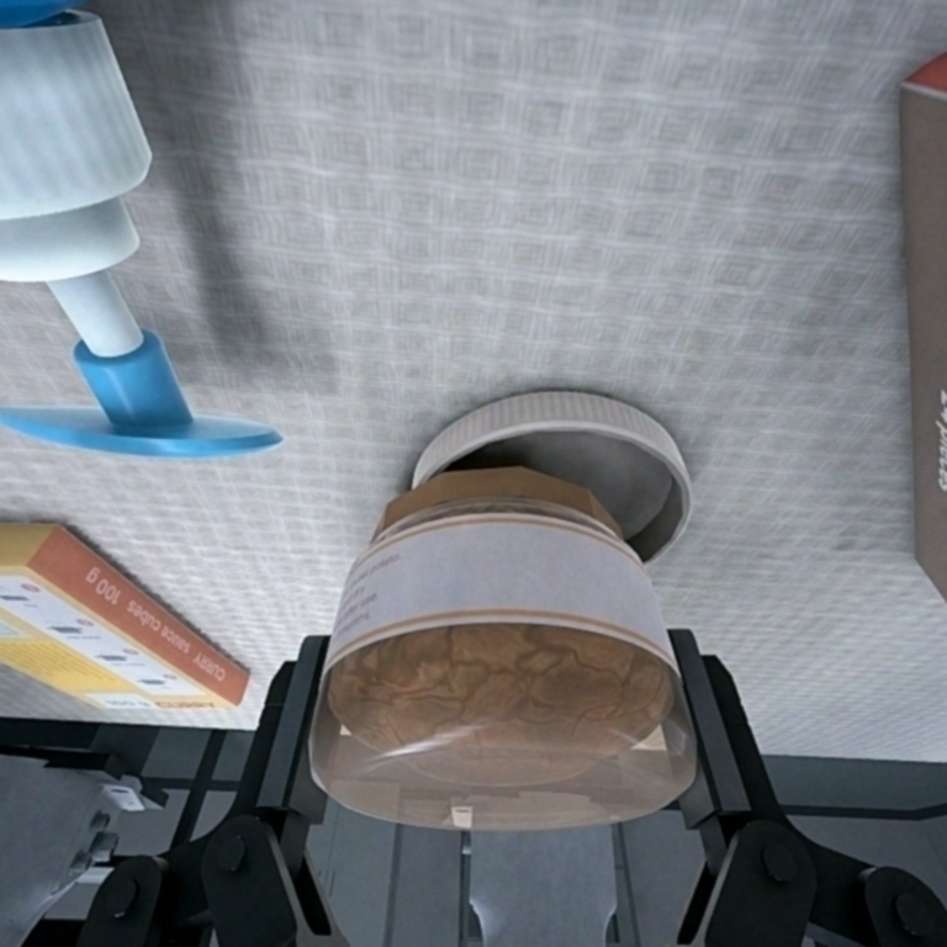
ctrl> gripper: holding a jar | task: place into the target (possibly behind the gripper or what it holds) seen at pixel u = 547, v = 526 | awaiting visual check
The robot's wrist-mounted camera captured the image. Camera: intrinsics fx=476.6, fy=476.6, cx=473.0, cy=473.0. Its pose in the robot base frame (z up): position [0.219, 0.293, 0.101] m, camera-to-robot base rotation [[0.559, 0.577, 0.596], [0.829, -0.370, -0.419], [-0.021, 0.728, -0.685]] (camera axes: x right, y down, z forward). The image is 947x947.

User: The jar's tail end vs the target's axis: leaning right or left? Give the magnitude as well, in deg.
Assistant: right, 1°
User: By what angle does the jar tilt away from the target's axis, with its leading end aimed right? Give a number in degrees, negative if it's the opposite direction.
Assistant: -1
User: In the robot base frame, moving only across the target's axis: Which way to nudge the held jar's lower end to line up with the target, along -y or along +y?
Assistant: +y
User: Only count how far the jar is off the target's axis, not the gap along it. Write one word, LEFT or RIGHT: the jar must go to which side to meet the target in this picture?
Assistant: RIGHT
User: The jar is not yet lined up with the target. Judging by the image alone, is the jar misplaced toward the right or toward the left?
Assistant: Toward the left
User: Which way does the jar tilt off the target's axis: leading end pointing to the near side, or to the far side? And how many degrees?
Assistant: far side, 3°
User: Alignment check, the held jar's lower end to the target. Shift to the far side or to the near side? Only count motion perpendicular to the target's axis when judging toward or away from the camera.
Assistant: near side
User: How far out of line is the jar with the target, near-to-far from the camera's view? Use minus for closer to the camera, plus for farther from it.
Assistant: +8 mm
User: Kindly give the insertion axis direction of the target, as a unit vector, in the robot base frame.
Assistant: [0.00, 0.00, -1.00]
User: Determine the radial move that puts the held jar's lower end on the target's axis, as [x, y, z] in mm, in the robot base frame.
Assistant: [1.0, 18.0, 0.0]
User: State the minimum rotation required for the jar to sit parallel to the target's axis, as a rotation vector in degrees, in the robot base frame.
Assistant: [2, 2, 0]
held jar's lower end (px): (494, 555)
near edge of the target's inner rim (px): (548, 429)
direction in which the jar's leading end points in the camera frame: [0.02, -0.70, 0.72]
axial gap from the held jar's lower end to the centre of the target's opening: 5 mm
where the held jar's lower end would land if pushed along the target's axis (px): (494, 543)
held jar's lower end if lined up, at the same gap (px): (548, 539)
